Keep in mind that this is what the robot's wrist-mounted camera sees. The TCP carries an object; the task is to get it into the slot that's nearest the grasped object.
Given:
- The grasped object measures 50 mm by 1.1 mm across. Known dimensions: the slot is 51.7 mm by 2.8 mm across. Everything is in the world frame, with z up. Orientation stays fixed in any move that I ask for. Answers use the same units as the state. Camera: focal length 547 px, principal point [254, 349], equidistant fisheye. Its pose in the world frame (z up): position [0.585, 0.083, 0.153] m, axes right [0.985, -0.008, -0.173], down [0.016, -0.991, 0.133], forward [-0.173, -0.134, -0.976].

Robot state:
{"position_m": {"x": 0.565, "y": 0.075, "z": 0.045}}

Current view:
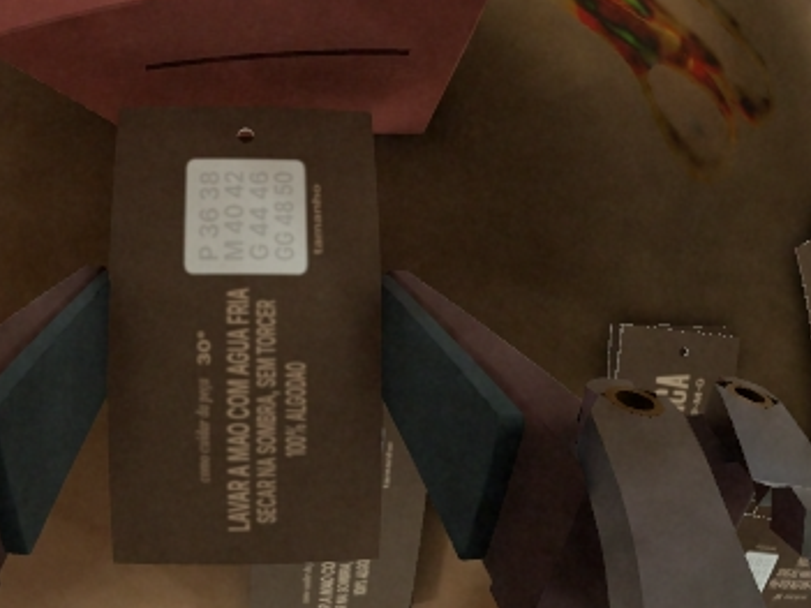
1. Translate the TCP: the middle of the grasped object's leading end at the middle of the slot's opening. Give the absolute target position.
{"x": 0.571, "y": 0.084, "z": 0.050}
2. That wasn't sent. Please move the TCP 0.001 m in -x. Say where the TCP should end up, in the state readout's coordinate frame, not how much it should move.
{"x": 0.564, "y": 0.075, "z": 0.045}
